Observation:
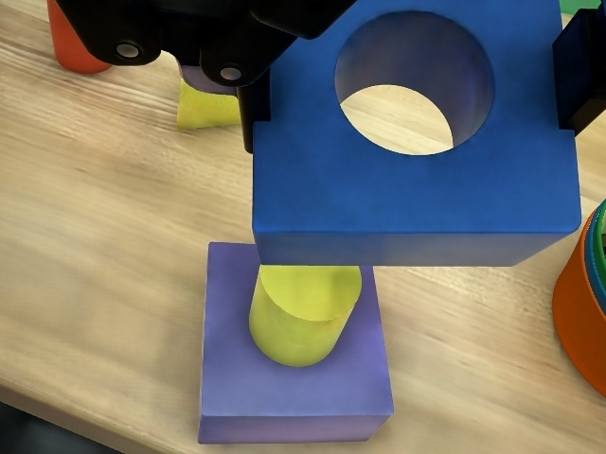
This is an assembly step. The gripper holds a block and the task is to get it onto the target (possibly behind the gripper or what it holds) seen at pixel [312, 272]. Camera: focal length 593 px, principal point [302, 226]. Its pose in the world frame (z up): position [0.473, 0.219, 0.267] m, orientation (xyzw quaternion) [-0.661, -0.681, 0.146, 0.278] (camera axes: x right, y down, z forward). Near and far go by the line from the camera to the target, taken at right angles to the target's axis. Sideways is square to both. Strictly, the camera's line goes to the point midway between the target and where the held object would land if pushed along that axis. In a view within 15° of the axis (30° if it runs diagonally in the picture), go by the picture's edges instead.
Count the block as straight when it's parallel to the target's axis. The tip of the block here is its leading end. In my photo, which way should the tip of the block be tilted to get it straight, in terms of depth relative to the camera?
Toward the camera
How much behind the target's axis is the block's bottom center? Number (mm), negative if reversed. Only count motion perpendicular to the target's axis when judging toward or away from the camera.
+14.6
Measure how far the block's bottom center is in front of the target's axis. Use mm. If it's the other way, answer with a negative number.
-14.6
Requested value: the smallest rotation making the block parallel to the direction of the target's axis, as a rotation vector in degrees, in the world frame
[-9, -20, 0]
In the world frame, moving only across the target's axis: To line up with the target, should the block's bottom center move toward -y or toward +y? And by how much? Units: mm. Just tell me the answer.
11.3 mm -y
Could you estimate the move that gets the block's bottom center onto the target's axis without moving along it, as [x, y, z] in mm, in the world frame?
[11.2, -11.3, 0.0]
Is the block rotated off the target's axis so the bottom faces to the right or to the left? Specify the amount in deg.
1° right
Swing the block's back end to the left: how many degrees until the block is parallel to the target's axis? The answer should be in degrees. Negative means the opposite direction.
-1
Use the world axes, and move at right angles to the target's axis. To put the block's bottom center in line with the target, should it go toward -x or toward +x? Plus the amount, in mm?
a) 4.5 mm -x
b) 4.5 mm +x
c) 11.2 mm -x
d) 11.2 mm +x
d
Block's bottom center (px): [387, 142]
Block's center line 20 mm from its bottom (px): [400, 113]
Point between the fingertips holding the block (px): [391, 137]
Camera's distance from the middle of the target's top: 21.8 cm
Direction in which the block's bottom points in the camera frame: [-0.03, 0.25, 0.97]
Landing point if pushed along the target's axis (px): [340, 249]
